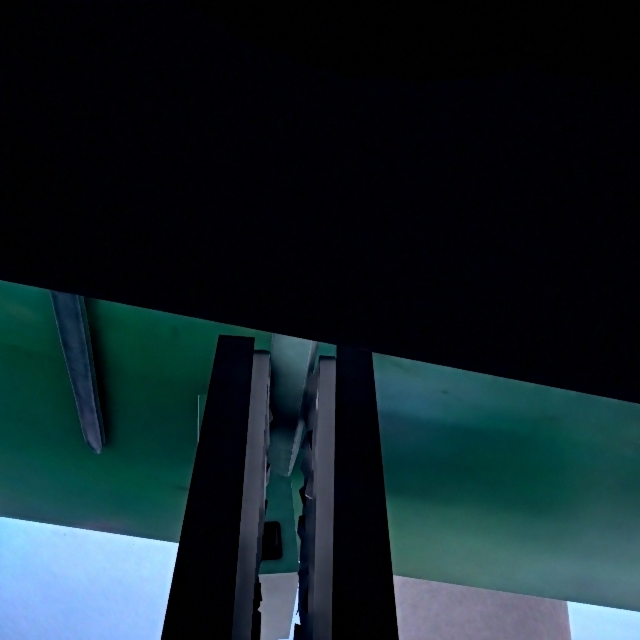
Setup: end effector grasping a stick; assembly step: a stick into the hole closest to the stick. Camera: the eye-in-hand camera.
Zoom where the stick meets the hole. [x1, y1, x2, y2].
[120, 290, 470, 640]
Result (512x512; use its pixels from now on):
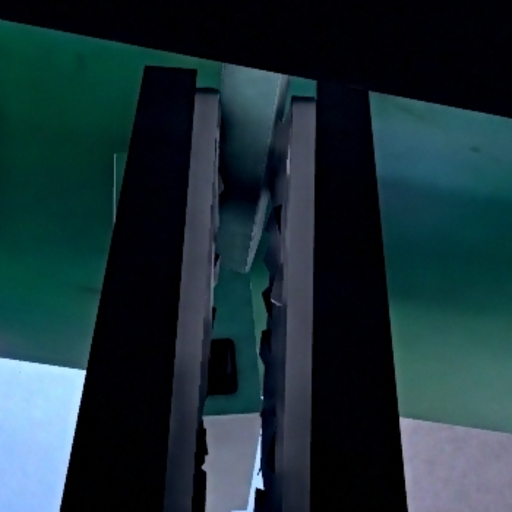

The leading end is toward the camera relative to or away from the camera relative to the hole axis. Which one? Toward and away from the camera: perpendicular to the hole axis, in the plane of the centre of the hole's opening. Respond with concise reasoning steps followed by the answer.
Leading end at (232, 247), hole at (207, 366)
Gap along the axis ≈ 27.7 mm
Pushed straight in, it lands at (219, 372)
Its miss has a component of 4.6 px toward the camera
Scale that way ≈ 7.48 px/mm
Offset = 4.6 / 7.48 = 0.6 mm
Answer: Toward

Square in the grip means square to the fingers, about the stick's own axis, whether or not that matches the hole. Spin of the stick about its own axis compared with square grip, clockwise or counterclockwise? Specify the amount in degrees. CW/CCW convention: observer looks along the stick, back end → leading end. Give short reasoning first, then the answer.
Across its leading end, its midline runs from (209, 240) to (255, 254)
Square in the fingers, that would run from (207, 245) to (256, 248)
So it's rolled about 16° clockwise
Answer: 16 degrees clockwise

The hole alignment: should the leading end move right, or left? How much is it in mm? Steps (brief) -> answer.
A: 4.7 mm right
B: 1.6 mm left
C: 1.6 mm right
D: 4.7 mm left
Leading end at (232, 247), hole at (207, 366)
Gap along the axis ≈ 27.7 mm
Pushed straight in, it lands at (219, 372)
Its miss has a component of 12.6 px right
Scale that way ≈ 8.04 px/mm
Offset = 12.6 / 8.04 = 1.6 mm
Answer: B

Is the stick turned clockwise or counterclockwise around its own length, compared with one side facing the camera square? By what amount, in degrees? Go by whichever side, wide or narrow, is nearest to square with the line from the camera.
10 degrees clockwise

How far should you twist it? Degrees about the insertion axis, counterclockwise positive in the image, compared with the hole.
+21

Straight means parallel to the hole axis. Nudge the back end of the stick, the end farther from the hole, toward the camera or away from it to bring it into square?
Away from it

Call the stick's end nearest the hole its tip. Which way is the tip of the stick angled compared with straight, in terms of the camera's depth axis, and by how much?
Away from the camera, 4°

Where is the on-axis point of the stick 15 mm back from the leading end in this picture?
(243, 168)

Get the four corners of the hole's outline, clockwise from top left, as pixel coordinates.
(183, 345), (228, 343), (232, 388), (185, 391)

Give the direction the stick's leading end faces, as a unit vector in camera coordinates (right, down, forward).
[-0.12, 0.64, 0.76]

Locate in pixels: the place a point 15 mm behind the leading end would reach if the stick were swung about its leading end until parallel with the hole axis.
(240, 158)

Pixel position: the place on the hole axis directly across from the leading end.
(217, 241)
